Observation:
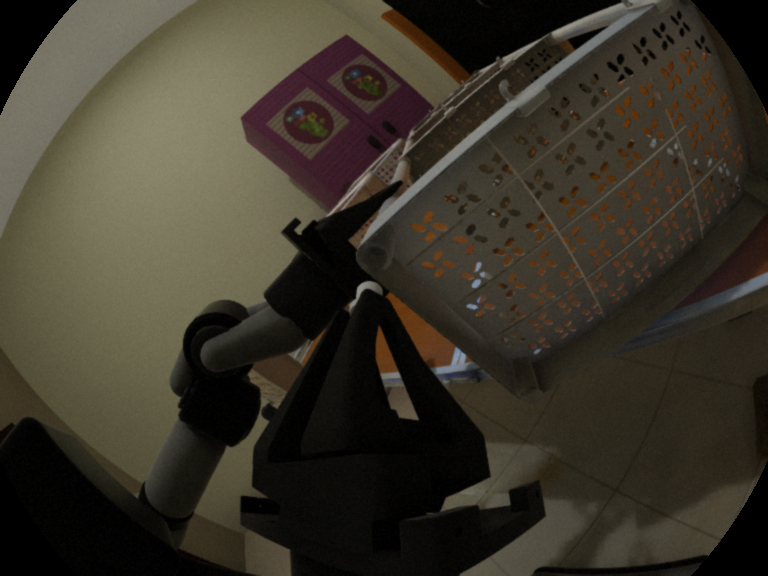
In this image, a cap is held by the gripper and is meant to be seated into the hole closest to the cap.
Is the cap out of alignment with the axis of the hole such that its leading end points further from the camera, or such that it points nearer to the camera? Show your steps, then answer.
If it were straight, the cap would be seen about 37° from end-on
It's seen about 48° from end-on
Its rear end leans 48 - 37 = 11° further from the camera, so its leading end points nearer to the camera
=> Nearer

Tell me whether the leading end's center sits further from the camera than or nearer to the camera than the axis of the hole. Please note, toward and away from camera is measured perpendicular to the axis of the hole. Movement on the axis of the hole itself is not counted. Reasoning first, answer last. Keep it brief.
Leading end at (369, 289), hole at (374, 257)
Gap along the axis ≈ 16.4 mm
Pushed straight in, it lands at (374, 272)
Its miss has a component of 13.8 px further from the camera
Scale that way ≈ 1.54 px/mm
Offset = 13.8 / 1.54 = 9.0 mm
=> Further

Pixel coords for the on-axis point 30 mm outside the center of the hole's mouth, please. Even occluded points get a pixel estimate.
(365, 290)

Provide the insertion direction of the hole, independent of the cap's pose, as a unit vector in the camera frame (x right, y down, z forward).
[0.11, -0.58, 0.81]

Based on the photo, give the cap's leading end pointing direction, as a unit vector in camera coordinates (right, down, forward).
[-0.01, -0.74, 0.67]

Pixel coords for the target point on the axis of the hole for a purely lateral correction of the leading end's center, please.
(370, 274)
